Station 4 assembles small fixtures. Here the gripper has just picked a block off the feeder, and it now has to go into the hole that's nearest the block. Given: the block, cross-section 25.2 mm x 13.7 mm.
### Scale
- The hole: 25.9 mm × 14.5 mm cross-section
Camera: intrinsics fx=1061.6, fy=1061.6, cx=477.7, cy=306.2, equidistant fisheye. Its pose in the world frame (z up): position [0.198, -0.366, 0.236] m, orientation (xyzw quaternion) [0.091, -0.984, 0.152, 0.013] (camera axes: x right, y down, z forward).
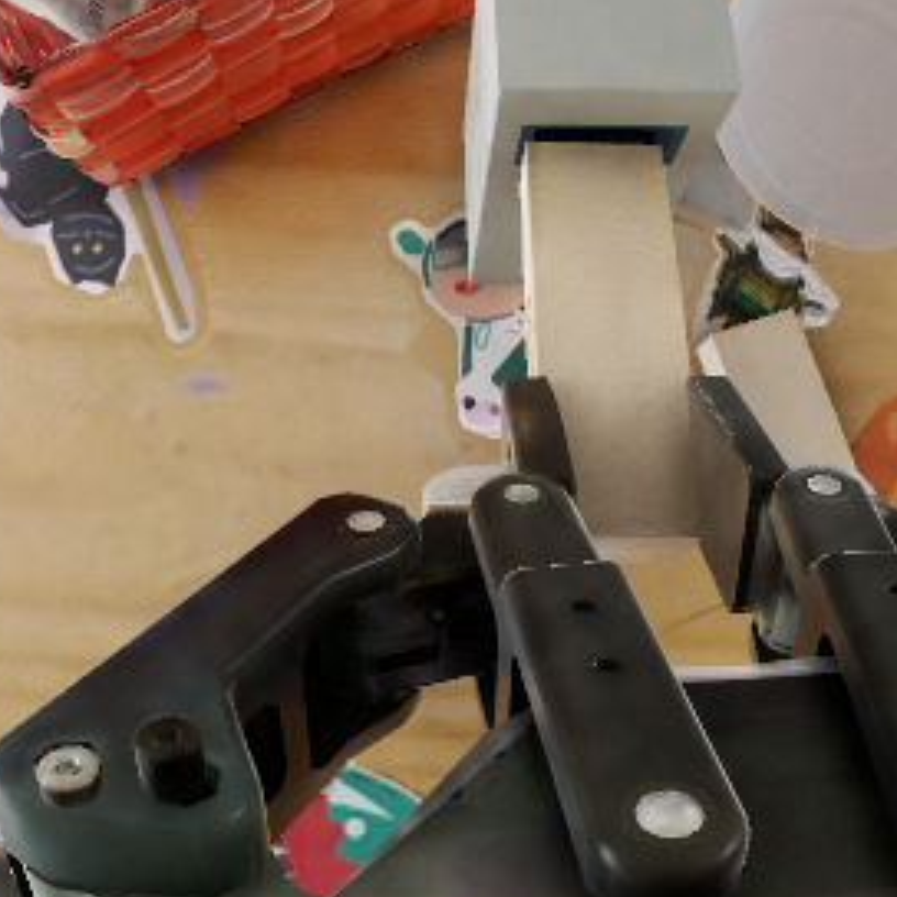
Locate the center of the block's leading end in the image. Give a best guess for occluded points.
(589, 164)

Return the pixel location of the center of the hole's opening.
(599, 145)

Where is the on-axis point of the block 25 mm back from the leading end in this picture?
(599, 278)

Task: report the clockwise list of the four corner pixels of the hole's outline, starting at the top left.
(535, 128), (675, 129), (658, 162), (527, 162)

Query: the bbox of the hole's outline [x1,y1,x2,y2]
[527, 128, 675, 162]

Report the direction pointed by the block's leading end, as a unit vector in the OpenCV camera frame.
[-0.01, -0.87, 0.50]

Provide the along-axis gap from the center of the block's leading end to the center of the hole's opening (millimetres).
3.7

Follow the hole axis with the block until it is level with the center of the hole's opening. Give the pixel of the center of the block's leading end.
(588, 146)

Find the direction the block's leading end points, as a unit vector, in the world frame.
[0.17, -0.96, -0.22]

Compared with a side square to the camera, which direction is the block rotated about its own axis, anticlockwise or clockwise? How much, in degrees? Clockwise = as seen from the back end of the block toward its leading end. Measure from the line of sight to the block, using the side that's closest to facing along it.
10° clockwise

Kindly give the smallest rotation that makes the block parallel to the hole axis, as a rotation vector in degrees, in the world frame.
[-12, -3, 2]

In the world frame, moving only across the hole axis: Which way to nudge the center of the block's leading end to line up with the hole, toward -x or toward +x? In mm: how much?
2.2 mm -x

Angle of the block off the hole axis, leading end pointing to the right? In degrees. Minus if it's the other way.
0

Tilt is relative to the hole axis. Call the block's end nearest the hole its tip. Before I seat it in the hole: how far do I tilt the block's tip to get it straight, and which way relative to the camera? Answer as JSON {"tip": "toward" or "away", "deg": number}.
{"tip": "toward", "deg": 13}

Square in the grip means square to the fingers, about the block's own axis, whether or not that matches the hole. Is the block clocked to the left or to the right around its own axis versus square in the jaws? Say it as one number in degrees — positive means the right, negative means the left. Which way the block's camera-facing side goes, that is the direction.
0

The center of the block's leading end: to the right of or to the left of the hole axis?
left

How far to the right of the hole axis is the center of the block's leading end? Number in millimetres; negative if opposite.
-2.3

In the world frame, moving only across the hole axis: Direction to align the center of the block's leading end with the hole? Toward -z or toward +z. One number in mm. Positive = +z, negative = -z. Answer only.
+0.5
